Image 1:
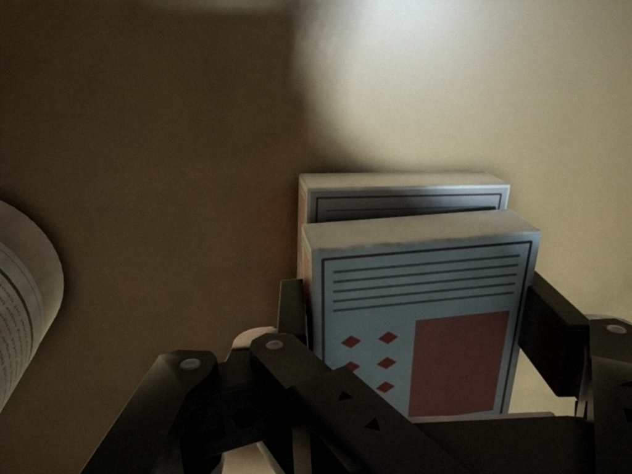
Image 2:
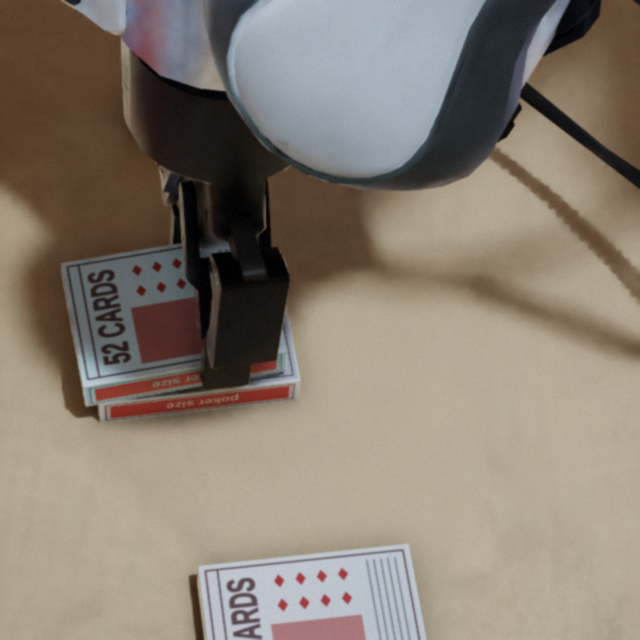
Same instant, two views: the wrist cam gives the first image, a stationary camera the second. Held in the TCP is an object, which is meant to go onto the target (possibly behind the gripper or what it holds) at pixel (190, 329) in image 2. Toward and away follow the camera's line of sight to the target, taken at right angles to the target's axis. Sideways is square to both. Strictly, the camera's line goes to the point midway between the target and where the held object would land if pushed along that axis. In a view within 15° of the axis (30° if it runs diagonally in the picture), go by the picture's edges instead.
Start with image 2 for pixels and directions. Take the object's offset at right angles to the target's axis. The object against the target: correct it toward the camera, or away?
away
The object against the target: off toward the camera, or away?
toward the camera
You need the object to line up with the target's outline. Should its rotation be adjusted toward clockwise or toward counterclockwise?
It should be adjusted toward clockwise.
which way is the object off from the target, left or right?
left
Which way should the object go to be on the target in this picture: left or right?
right
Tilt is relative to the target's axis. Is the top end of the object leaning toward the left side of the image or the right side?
Left side
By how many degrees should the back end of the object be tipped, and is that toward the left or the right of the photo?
2°, toward the right.
